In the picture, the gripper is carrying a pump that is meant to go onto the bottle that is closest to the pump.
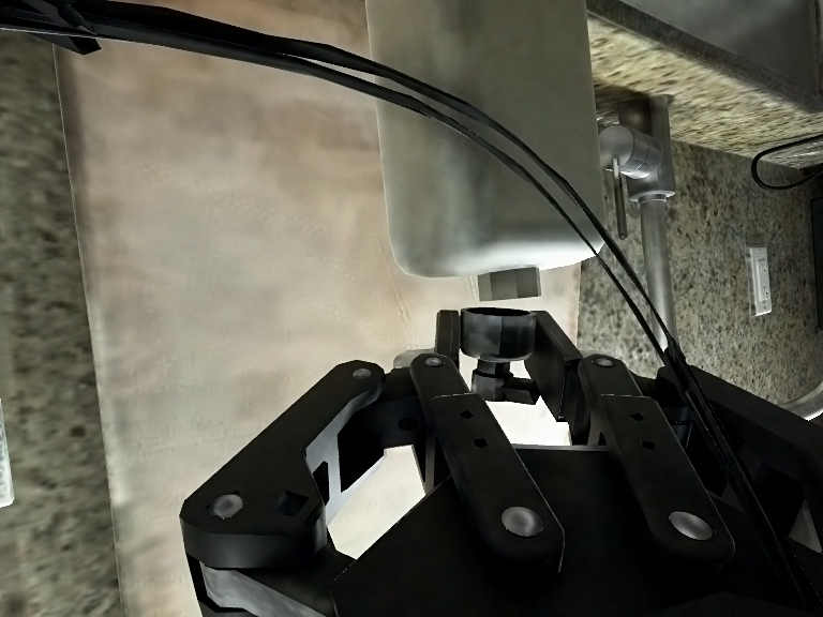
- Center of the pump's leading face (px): x=498, y=310
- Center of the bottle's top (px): x=510, y=298
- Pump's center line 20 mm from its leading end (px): x=493, y=367
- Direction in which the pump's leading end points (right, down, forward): [0.05, -0.99, -0.15]
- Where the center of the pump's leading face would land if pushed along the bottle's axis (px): x=497, y=299
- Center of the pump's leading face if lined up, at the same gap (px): x=511, y=309

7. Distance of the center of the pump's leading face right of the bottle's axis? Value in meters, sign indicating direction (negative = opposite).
-0.0043

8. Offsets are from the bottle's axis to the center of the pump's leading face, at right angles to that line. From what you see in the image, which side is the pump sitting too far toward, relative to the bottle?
The left

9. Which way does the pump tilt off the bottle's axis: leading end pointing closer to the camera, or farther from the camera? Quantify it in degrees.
6° closer
